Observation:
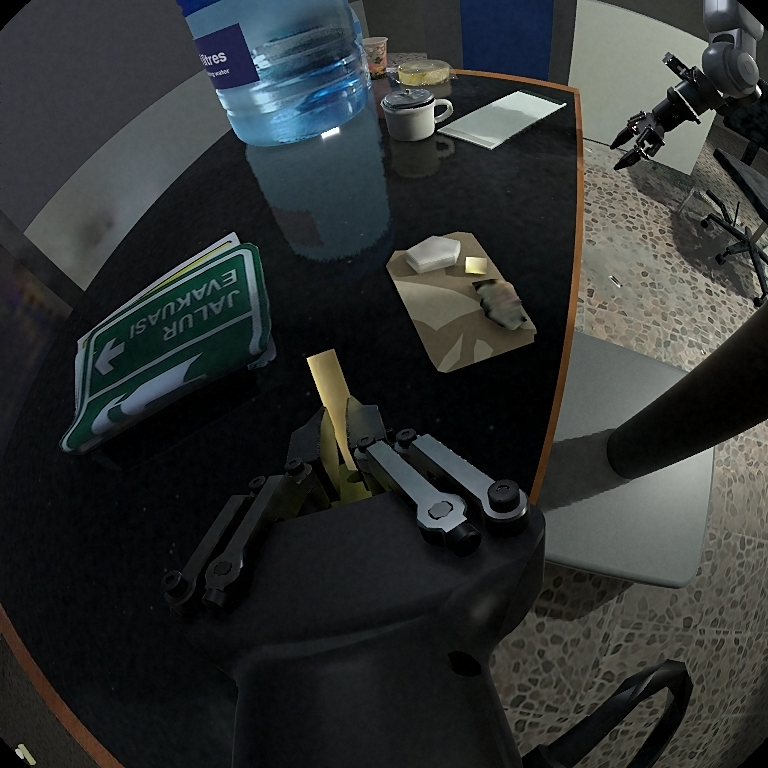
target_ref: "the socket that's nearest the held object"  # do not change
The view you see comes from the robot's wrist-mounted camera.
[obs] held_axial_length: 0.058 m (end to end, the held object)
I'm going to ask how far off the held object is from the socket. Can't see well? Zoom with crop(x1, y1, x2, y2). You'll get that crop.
crop(300, 380, 440, 520)
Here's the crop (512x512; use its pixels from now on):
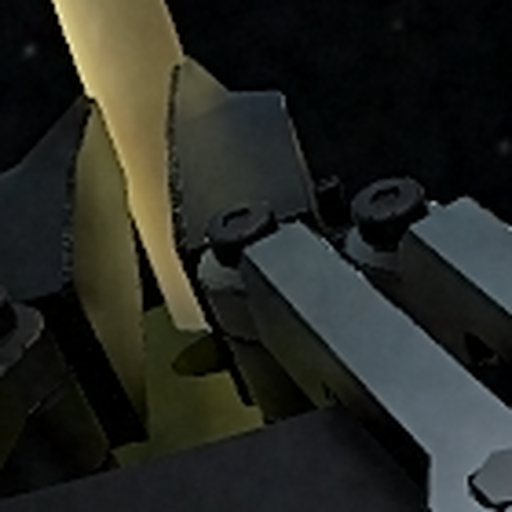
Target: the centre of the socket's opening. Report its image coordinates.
[235, 344]
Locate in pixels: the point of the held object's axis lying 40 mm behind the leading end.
[120, 33]
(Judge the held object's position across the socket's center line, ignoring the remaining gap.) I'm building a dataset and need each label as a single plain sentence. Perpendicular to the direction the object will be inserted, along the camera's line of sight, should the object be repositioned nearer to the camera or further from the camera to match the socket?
It should be repositioned further from the camera.
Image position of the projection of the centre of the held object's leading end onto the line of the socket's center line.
[219, 301]
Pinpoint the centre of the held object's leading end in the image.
[222, 307]
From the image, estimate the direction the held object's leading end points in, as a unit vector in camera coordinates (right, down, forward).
[0.32, 0.94, 0.12]
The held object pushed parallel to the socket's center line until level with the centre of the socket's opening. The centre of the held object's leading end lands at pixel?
[238, 351]
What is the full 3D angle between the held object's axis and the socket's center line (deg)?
0.7°
